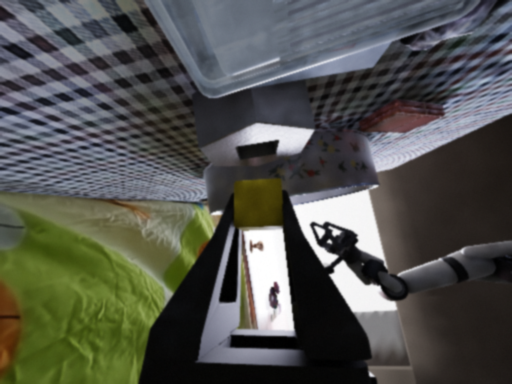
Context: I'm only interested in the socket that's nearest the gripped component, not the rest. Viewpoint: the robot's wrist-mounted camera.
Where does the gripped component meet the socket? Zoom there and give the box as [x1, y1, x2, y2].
[150, 80, 350, 280]
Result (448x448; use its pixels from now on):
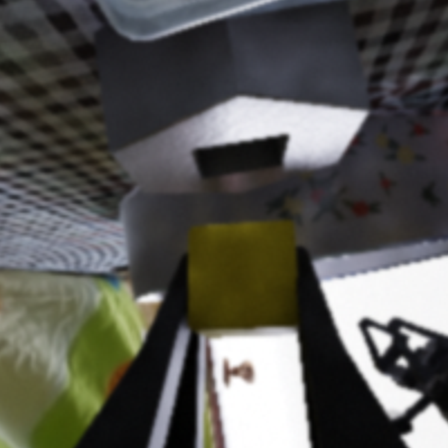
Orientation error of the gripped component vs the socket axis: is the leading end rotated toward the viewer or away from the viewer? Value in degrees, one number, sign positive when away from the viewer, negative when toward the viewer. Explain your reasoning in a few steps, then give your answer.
If it were straight, the gripped component would be seen about 81° from end-on
It's seen about 72° from end-on
Its back end leans 81 - 72 = 9° toward the viewer, so its leading end points away from the viewer
Answer: +9
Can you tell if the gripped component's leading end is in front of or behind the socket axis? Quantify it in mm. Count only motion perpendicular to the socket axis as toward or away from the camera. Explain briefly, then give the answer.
Leading end at (245, 237), socket at (241, 158)
Gap along the axis ≈ 29.6 mm
Pushed straight in, it lands at (228, 139)
Its miss has a component of 21.1 px toward the viewer
Scale that way ≈ 1.15 px/mm
Offset = 21.1 / 1.15 = 18.3 mm
Answer: in front, 18.3 mm
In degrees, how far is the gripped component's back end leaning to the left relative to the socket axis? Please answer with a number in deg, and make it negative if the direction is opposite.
+7
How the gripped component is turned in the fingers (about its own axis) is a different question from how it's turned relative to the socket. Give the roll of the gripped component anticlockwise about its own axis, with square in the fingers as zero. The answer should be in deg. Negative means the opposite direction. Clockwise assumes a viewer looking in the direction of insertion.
0
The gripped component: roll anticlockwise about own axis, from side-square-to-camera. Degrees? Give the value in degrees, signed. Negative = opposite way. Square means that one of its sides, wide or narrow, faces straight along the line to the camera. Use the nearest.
+5
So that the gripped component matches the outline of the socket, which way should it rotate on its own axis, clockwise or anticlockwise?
clockwise
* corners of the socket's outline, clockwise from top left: (190, 149), (290, 133), (282, 165), (200, 179)
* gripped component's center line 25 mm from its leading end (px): (248, 325)
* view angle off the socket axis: 71°
